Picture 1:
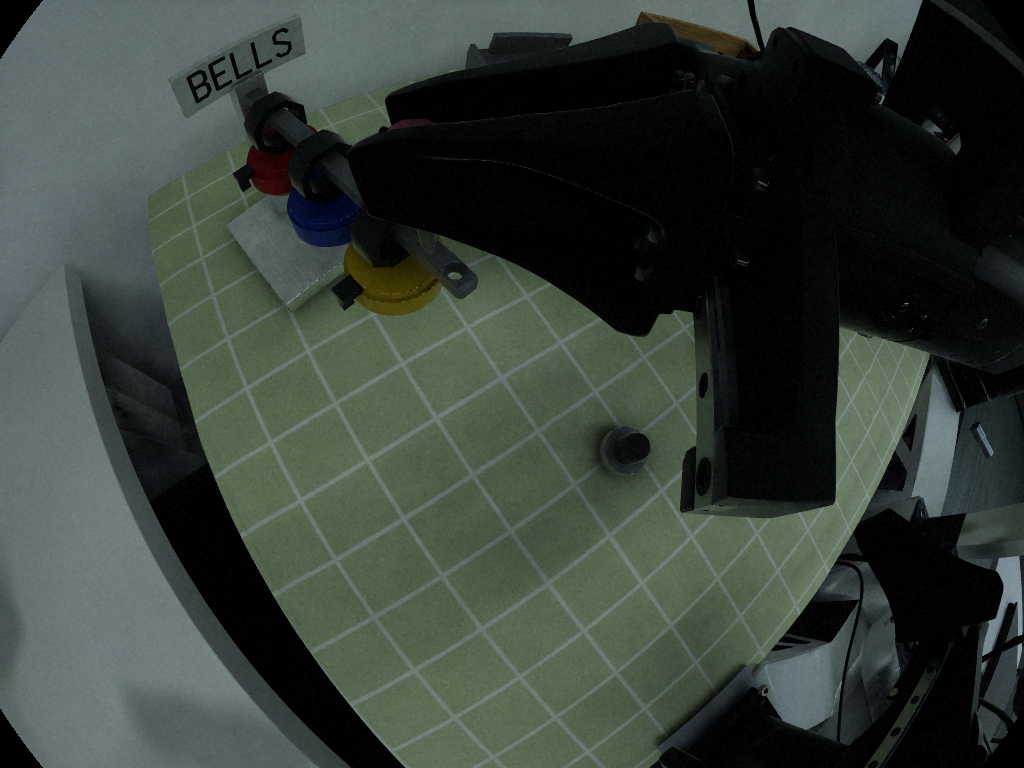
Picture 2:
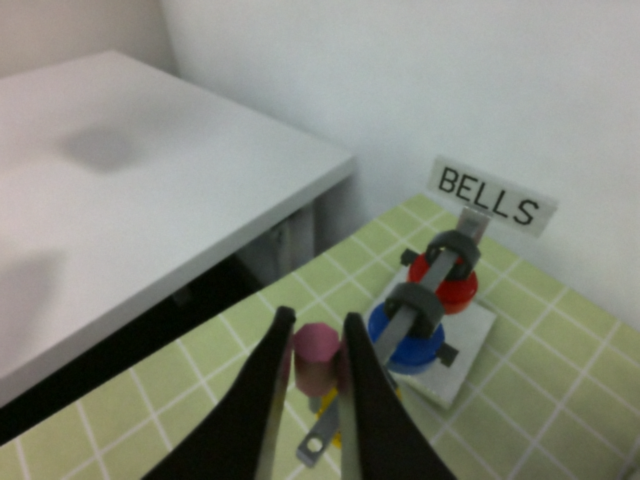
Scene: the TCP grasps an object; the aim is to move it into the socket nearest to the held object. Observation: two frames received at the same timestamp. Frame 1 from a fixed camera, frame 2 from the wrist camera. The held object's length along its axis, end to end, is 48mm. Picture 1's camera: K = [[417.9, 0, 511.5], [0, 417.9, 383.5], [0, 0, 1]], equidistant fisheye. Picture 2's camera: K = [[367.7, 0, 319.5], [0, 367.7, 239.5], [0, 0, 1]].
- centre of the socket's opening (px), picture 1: (455,270)
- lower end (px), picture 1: (430,252)
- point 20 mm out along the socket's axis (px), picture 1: (459,235)
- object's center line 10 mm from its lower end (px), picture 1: (426,232)
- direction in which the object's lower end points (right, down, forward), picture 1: [-0.05, 0.32, 0.95]
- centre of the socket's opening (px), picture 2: (314,442)
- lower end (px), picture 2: (314,411)
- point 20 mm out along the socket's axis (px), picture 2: (315,426)
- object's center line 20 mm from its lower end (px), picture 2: (315,386)
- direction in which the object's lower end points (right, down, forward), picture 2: [-0.02, 0.77, 0.63]
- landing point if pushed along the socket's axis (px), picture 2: (314,419)
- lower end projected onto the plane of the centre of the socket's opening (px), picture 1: (430,267)
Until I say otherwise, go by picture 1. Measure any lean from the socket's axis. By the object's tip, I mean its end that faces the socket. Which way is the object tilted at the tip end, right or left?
Right
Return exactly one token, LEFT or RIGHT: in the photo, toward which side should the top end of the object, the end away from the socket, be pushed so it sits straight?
RIGHT
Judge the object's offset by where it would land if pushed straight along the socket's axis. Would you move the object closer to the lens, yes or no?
Yes
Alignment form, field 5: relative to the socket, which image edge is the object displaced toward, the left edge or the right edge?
Left edge
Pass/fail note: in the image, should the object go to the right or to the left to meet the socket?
To the right
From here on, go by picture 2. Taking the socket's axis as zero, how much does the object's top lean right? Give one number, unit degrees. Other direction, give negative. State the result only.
0
